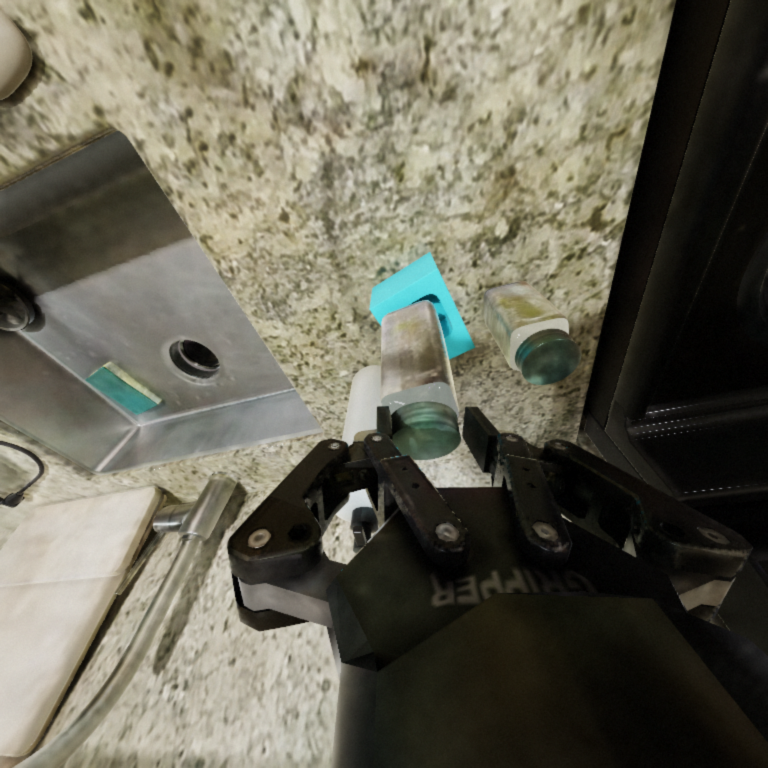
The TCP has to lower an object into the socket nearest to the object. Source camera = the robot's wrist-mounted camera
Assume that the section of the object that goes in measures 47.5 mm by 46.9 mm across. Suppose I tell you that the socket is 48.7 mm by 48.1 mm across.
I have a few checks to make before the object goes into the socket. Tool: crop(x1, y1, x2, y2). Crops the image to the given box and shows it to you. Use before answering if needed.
crop(320, 250, 560, 490)
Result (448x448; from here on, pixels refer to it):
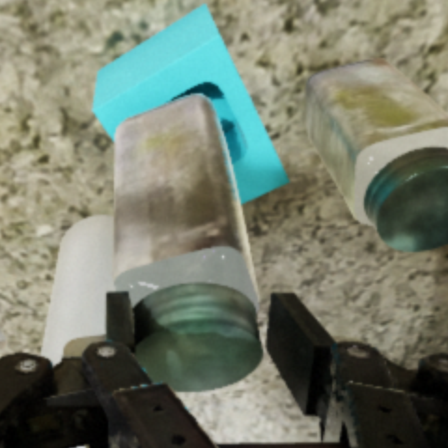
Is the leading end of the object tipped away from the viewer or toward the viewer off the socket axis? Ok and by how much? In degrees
8.9 degrees toward
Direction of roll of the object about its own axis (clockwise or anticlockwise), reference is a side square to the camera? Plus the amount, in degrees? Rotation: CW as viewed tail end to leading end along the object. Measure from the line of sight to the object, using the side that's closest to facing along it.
11.5 degrees anticlockwise
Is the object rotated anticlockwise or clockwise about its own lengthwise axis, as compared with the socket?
clockwise
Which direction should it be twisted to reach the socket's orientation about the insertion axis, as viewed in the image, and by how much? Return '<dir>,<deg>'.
counterclockwise,9.4
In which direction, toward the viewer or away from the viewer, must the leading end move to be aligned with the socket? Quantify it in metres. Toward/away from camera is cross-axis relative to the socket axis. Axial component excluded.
0.0087 m away
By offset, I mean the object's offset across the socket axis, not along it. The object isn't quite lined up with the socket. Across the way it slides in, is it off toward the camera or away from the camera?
toward
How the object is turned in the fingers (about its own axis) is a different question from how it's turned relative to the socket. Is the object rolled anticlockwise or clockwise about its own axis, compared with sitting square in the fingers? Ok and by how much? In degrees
24.0 degrees anticlockwise
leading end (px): (173, 143)
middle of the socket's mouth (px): (190, 139)
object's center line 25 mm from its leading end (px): (178, 177)
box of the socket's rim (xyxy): [125, 74, 254, 194]
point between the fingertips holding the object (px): (196, 319)
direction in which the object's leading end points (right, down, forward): [-0.01, -0.74, 0.67]
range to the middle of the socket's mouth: 26.4 cm
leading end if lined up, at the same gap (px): (193, 155)
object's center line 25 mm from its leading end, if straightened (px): (177, 170)
